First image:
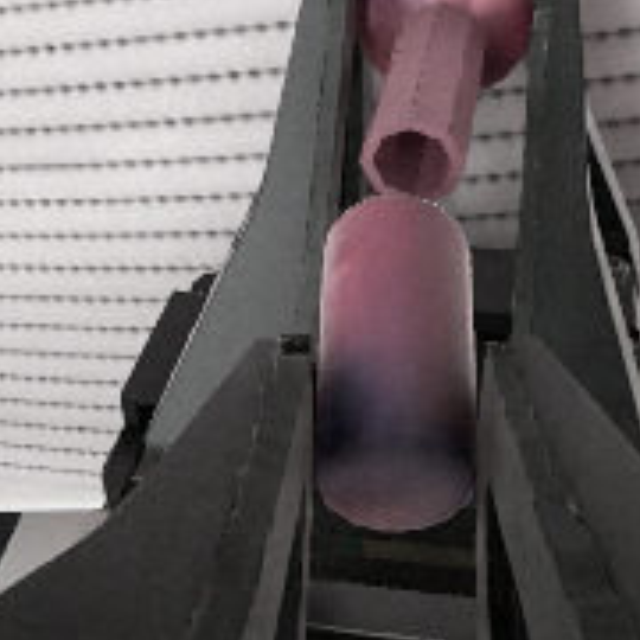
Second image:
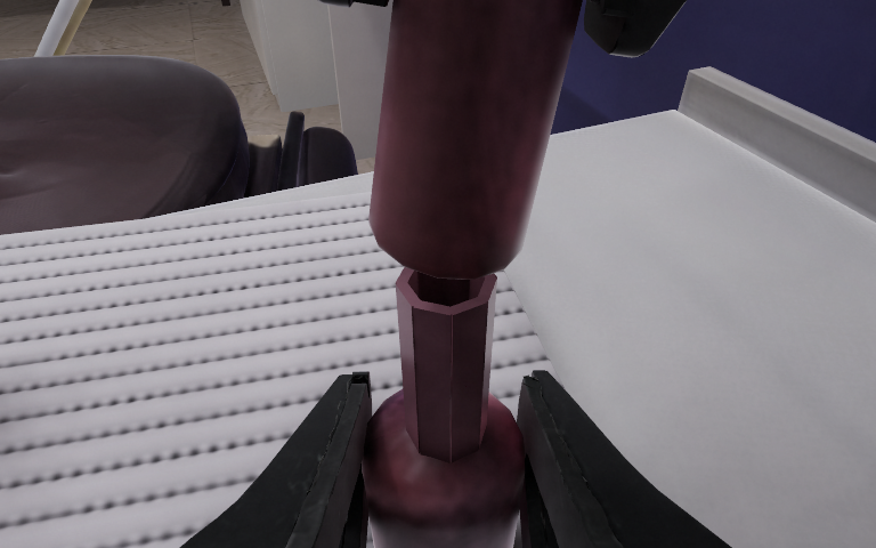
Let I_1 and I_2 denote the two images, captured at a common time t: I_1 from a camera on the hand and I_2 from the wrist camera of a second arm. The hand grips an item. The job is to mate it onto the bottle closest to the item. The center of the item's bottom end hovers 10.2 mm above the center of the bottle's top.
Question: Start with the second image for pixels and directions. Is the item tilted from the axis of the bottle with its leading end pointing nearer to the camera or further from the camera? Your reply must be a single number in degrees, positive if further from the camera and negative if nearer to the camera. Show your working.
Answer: If it were straight, the item would be seen about 54° from end-on
It's seen about 57° from end-on
Its rear end leans 57 - 54 = 3° further from the camera, so its leading end points nearer to the camera
Answer: -3
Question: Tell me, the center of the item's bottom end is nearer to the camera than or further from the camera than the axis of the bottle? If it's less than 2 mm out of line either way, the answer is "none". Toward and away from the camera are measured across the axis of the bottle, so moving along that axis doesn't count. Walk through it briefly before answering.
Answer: The second image: leading end at (445, 234), bottle at (446, 280)
The first image: leading end at (396, 251), bottle at (412, 163)
Let g be the gap along the axis, d the offset away from the second image's camera, and s the offset to the right in the second image
s ≈ -0.2 mm
In the second image it looks 4.7 mm out along the axis: 0.77 g + 0.64 d = 4.7
In the first image it looks 9.9 mm out along the axis: 0.59 g - 0.8 d - 0.1 s = 9.9
Solving: g = 10.1 mm, d = -4.9 mm
Answer: Nearer
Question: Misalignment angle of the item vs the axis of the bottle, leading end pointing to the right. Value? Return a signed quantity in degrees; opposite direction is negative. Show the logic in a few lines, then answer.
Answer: Leading end at (445, 234)
20 mm back along its center line: (480, 36)
If it were straight, that would be at (447, 36)
The difference has a component of 33.3 px to the right
At about 12.07 px/mm, that's 33.3 / 12.07 = 2.8 mm
Its rear end leans asin(2.8 / 20) = 8° that way, so its leading end points to the left
Answer: -8
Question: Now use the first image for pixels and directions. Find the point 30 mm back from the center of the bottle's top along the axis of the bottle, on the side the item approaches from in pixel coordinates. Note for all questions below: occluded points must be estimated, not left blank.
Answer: (371, 346)
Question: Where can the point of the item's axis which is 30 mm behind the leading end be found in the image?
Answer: (396, 456)
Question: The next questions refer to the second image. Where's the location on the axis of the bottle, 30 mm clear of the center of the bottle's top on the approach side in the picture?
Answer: (449, 21)
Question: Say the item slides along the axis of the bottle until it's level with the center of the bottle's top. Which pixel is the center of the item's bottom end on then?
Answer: (444, 306)
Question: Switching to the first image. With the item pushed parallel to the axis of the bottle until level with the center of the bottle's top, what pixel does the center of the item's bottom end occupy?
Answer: (408, 196)
